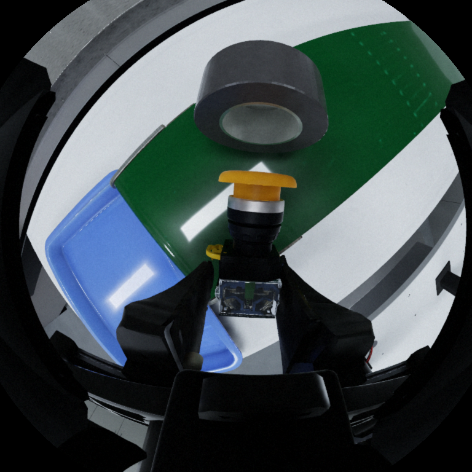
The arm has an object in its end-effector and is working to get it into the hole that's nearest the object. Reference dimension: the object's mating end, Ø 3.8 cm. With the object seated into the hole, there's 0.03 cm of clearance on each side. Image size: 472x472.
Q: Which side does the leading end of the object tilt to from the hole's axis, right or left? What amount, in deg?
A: 0°
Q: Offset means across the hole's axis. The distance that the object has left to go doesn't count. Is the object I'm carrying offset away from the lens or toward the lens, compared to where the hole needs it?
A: It's offset away from the lens.
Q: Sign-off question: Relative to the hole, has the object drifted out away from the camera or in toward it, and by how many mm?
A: Out away from the camera, 3.6 mm
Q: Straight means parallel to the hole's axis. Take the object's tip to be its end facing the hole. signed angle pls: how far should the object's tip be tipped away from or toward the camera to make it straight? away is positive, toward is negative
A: +15°
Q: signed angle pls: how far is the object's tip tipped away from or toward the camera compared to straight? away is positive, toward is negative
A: -15°
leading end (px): (258, 172)
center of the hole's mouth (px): (260, 127)
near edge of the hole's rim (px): (261, 104)
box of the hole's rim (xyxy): [222, 104, 299, 143]
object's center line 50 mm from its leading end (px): (250, 266)
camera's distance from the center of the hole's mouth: 10.2 cm
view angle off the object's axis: 87°
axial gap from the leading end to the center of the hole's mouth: 23.8 mm
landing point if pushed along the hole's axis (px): (260, 130)
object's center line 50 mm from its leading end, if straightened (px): (249, 275)
